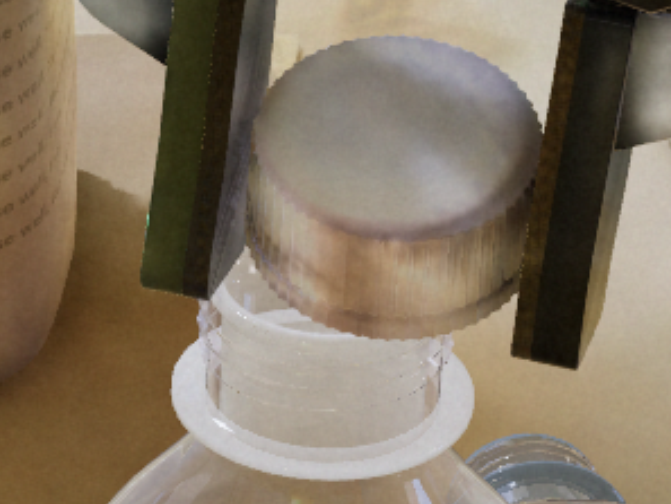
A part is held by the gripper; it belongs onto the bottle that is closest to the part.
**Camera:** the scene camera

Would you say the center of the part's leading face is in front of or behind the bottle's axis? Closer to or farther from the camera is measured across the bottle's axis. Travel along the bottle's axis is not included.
In front
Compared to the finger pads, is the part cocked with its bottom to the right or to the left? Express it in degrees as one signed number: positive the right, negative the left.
-1
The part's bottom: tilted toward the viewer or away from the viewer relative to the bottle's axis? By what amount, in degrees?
16 degrees away
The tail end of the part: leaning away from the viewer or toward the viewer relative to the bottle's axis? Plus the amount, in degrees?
16 degrees toward
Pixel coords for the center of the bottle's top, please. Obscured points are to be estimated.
[328, 277]
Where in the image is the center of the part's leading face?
[392, 233]
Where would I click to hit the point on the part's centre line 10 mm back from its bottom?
[396, 166]
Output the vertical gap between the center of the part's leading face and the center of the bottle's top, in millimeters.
7
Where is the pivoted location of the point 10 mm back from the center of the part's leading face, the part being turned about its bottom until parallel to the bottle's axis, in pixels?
[396, 149]
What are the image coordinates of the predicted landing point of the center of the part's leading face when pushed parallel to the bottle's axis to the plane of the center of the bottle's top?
[389, 290]
